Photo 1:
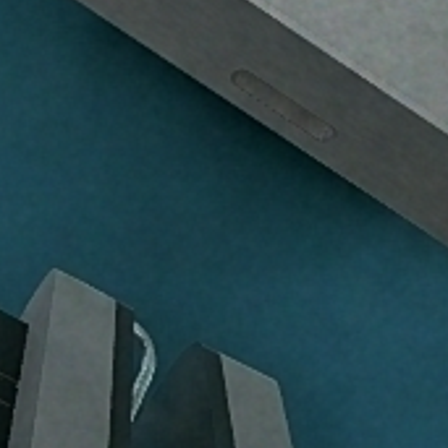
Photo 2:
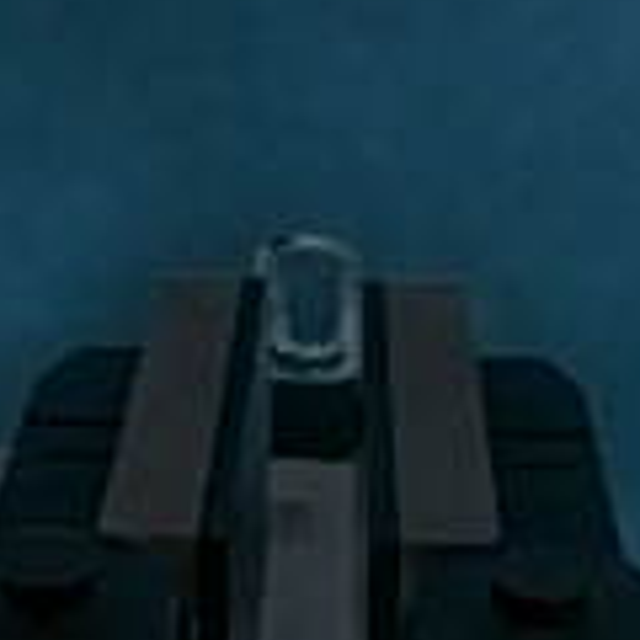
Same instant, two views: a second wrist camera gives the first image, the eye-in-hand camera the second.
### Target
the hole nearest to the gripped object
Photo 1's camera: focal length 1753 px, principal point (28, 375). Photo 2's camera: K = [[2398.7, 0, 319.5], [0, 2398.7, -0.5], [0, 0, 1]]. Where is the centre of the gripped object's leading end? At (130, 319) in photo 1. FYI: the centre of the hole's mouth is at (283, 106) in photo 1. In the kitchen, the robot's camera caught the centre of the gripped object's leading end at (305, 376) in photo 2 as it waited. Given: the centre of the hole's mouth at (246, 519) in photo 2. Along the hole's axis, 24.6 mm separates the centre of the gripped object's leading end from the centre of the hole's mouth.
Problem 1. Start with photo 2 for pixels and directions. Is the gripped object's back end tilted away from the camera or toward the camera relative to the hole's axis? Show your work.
If it were straight, the gripped object would be seen about 29° from end-on
It's seen about 17° from end-on
Its back end leans 29 - 17 = 12° toward the camera, so its leading end points away from the camera
Final answer: toward
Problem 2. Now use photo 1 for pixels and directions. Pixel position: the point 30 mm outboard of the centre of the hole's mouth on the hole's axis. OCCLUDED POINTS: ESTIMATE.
(117, 384)
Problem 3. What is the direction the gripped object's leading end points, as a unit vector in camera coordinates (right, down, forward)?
[0.39, -0.82, 0.42]
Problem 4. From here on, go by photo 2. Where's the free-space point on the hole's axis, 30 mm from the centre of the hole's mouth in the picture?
(285, 334)
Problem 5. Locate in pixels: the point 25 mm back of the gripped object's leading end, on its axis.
(317, 255)
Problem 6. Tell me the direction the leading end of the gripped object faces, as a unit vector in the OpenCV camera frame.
[-0.04, 0.44, 0.90]
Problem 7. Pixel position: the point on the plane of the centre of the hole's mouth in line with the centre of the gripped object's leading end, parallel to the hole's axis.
(271, 523)
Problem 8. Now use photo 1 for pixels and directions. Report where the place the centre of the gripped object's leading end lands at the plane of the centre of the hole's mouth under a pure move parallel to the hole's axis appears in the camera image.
(266, 93)
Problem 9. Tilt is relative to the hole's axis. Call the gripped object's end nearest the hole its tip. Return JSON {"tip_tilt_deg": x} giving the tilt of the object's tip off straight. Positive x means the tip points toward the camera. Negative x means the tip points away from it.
{"tip_tilt_deg": -10}
